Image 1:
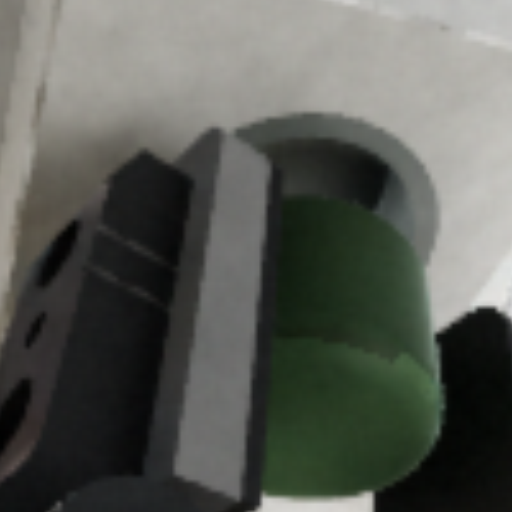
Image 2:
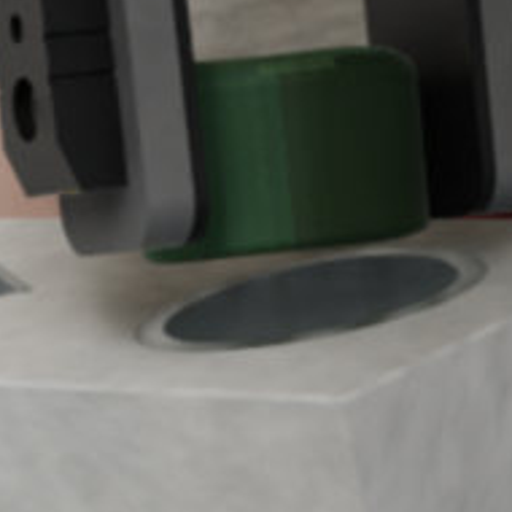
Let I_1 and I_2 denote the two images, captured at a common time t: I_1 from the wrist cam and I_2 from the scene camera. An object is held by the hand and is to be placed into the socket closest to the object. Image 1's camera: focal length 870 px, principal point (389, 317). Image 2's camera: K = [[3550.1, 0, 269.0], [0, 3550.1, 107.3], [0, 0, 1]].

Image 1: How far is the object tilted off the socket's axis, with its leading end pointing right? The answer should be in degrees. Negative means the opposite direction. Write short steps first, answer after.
Leading end at (297, 290)
20 mm back along its center line: (293, 440)
If it were straight, that would be at (337, 436)
The difference has a component of 42.4 px left
At about 10.2 px/mm, that's 42.4 / 10.2 = 4.2 mm
Its tail end leans asin(4.2 / 20) = 12° that way, so its leading end points right
Answer: 12
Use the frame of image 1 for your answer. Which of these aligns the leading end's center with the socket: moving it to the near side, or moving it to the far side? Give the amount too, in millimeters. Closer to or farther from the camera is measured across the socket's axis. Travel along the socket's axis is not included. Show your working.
Image 1: leading end at (297, 290), socket at (290, 248)
Image 2: leading end at (289, 250), socket at (312, 297)
Let g be the gap along the axis, d the offset away from image 1's camera, and s the offset to the right in image 1
s ≈ -0.5 mm
In image 1 it looks 4.7 mm out along the axis: 0.72 g + 0.69 d = 4.7
In image 2 it looks -1.3 mm across the axis (right is positive): -0.97 d - 0.26 s = -1.3
Solving: g = 5.1 mm, d = 1.5 mm
Answer: Near side, 1.5 mm
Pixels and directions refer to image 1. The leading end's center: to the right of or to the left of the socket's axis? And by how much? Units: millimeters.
Left, 0.5 mm
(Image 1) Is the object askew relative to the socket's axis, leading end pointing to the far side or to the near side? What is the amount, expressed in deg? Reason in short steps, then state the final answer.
If it were straight, the object would be seen about 49° from end-on
It's seen about 47° from end-on
Its tail end leans 49 - 47 = 2° to the near side, so its leading end points to the far side
Answer: Far side, 2°
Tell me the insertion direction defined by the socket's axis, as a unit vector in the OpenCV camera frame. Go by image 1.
[-0.26, -0.75, 0.61]
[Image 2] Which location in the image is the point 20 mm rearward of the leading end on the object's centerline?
(269, 57)
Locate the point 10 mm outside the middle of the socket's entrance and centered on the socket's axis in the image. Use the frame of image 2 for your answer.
(293, 204)
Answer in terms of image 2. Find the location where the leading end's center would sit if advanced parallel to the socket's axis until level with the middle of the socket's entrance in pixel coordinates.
(299, 298)
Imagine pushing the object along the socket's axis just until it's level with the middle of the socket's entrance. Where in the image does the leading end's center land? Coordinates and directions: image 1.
(288, 258)
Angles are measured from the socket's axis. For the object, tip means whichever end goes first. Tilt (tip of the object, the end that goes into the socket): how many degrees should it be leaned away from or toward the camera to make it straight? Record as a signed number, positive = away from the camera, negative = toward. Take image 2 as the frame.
11°
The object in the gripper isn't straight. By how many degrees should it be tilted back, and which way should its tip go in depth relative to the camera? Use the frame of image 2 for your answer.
11°, tip away from the camera
